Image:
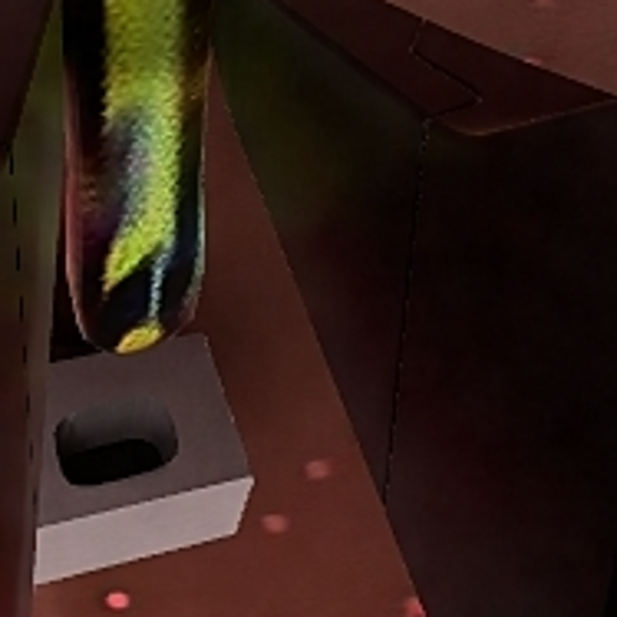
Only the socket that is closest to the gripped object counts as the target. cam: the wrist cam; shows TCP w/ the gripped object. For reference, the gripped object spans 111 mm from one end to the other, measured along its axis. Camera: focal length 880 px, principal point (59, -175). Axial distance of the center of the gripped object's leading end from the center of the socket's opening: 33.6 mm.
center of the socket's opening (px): (116, 439)
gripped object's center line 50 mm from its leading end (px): (136, 80)
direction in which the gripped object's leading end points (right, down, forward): [0.03, 0.90, 0.43]
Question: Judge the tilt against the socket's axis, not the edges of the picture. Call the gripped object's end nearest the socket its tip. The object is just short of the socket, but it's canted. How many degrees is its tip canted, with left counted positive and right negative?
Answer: -5°
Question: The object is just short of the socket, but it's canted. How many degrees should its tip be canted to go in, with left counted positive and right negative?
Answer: +5°
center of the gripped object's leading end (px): (134, 336)
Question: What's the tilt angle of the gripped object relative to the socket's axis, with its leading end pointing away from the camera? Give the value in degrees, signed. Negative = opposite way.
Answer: -5
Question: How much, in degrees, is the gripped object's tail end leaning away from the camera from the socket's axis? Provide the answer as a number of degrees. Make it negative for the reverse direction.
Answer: 5
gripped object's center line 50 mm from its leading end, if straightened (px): (168, 114)
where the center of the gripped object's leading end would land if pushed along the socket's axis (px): (118, 441)
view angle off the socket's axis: 23 deg
